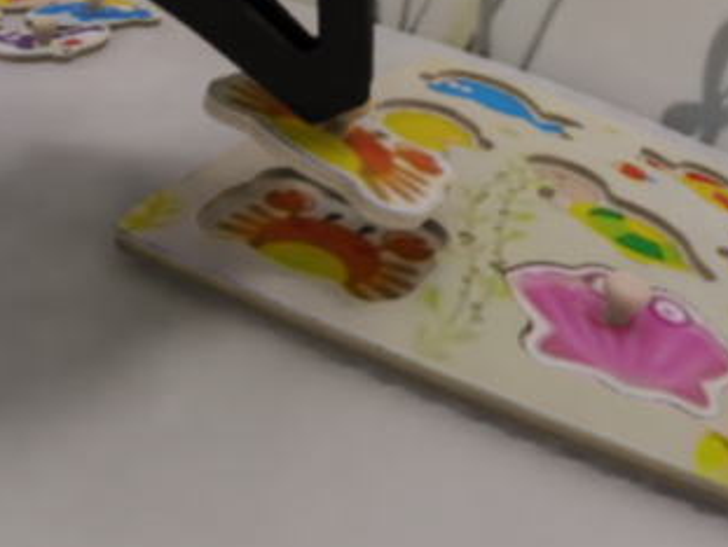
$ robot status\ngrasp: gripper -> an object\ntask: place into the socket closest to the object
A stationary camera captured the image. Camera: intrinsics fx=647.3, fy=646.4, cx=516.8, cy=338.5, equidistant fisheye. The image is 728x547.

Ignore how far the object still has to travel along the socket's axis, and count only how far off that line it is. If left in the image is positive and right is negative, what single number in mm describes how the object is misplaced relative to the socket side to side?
+1.8 mm
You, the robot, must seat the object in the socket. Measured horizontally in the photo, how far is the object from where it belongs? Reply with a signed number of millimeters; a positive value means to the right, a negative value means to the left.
-1.8 mm
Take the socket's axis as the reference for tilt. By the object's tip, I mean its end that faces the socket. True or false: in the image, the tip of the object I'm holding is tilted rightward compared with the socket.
False
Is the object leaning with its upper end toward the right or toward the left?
Its upper end is leaning toward the right.
